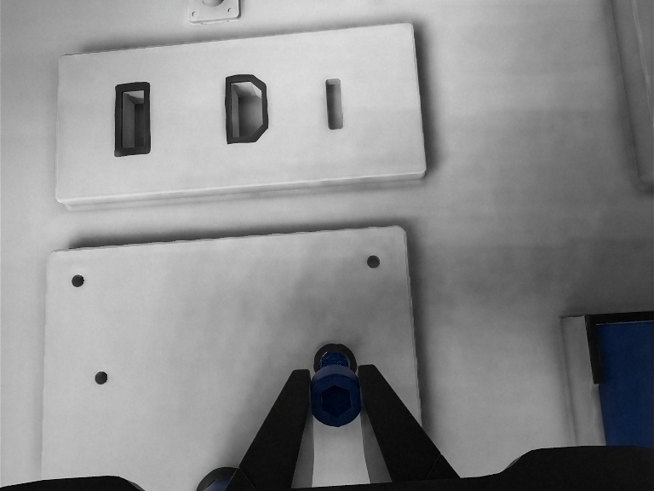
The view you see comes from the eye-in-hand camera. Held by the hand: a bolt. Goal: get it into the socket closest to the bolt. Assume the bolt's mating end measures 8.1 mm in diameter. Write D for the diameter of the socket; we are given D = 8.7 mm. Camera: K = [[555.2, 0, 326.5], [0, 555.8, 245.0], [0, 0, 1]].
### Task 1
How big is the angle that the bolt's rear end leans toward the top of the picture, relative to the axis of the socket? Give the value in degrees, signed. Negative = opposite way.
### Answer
-14
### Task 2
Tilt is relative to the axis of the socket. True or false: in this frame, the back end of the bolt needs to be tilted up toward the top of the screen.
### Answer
True
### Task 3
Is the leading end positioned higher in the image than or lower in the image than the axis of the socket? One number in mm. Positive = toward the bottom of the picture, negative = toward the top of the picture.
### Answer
0.1
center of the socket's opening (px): (334, 364)
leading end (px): (333, 365)
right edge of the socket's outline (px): (350, 364)
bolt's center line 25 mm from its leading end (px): (335, 396)
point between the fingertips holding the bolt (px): (330, 382)
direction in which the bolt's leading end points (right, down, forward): [0.00, -0.08, 1.00]
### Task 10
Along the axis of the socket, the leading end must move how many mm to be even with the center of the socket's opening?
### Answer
Unclear when looking along the axis: probably 0 to 6 mm. A look from the side would settle it.
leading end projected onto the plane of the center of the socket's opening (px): (334, 365)
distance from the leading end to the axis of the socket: 0.2 mm
